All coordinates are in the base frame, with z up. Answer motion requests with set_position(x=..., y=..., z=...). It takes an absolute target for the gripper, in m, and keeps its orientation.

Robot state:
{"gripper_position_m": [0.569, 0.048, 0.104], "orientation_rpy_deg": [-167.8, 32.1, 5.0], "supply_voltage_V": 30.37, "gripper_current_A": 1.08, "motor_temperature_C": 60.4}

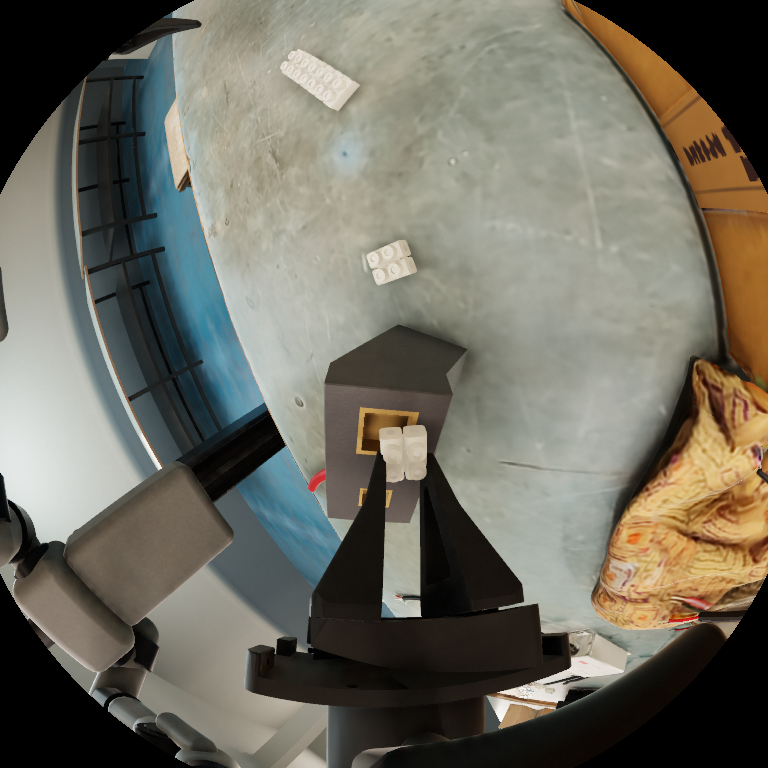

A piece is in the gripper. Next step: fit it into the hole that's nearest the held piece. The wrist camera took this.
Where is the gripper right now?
[0.569, 0.048, 0.104]

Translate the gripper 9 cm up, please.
set_position(x=0.569, y=0.048, z=0.194)
